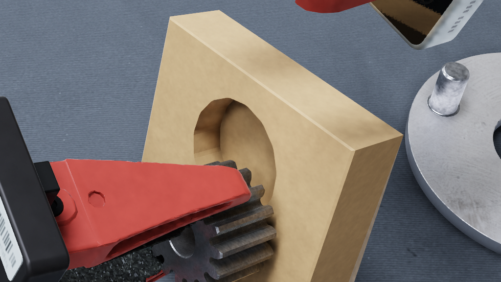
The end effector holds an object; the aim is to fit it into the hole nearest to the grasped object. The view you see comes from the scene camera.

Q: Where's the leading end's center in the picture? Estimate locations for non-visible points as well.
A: [236, 216]

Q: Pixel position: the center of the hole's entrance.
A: [232, 158]

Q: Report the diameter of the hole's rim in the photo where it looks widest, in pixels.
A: 122 px

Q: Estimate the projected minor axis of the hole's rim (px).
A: 78 px

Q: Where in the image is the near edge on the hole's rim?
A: [271, 144]

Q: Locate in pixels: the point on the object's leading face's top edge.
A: [219, 160]

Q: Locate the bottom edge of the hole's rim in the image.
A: [251, 217]

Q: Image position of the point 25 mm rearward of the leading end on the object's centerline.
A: [181, 235]

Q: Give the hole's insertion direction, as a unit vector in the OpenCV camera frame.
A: [0.73, -0.20, 0.66]

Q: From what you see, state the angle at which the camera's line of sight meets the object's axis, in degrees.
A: 52 degrees

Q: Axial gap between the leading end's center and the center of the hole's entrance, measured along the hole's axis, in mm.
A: 2.4 mm

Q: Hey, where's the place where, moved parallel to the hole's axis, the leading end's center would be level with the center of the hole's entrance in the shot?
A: [241, 214]
